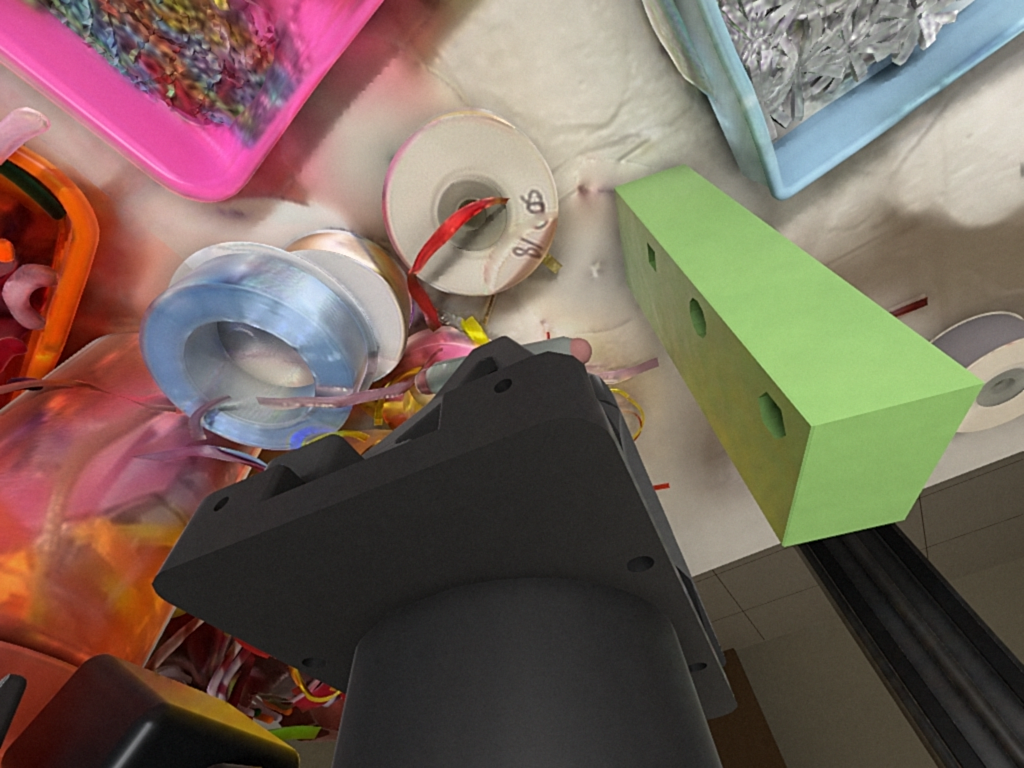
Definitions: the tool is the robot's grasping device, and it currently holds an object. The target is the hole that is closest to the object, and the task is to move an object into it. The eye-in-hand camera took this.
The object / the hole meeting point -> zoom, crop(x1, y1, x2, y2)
crop(530, 190, 770, 430)
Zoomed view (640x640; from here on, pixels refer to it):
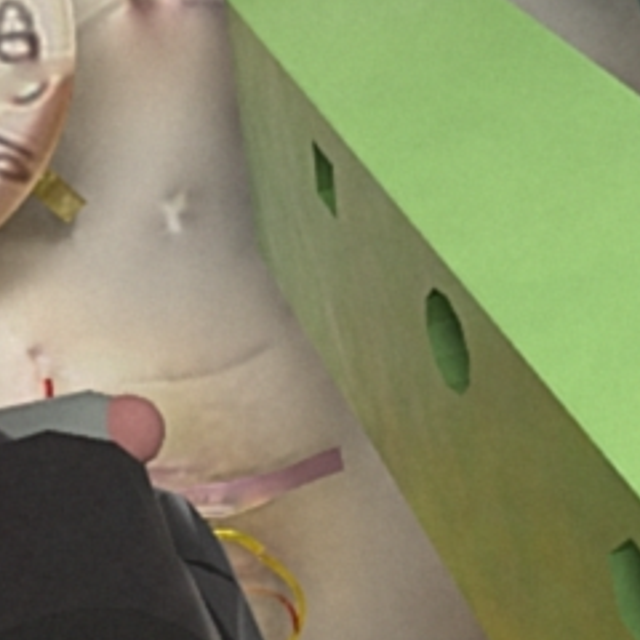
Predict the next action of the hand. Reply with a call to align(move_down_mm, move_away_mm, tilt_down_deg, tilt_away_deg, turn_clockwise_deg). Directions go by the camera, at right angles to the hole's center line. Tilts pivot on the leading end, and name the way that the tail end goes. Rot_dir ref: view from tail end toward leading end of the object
align(-0.1, -3.9, 5, -22, 0)
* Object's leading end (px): [162, 424]
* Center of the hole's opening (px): [446, 341]
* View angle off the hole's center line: 73°
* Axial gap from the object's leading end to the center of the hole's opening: 32.8 mm
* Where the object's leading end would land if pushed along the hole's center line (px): [436, 345]
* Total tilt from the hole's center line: 22°
